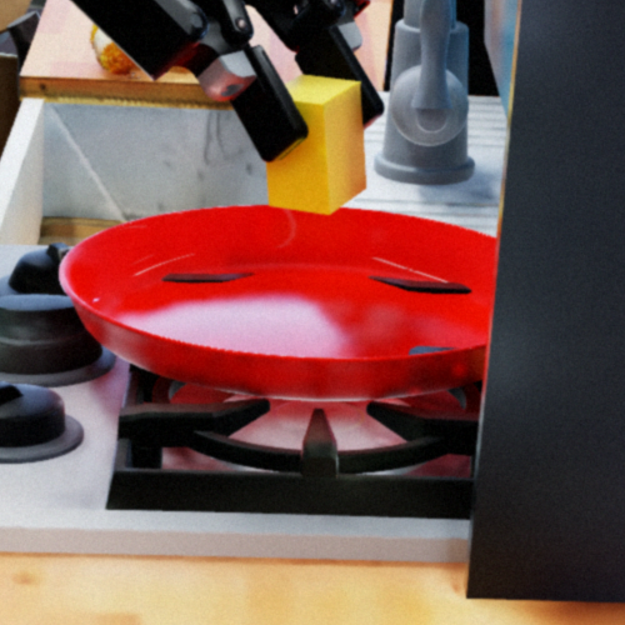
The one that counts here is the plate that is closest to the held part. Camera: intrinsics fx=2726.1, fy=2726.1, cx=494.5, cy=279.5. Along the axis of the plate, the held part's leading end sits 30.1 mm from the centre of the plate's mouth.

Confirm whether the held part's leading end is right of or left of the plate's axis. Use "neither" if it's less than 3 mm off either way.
neither
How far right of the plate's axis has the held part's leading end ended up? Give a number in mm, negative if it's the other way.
0.7
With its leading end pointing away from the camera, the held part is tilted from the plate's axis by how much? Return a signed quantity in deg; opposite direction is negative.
-2.0
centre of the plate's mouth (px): [312, 275]
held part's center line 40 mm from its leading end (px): [311, 89]
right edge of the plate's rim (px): [557, 286]
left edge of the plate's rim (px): [65, 263]
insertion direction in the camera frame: [-0.06, 0.95, 0.30]
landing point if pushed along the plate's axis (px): [314, 276]
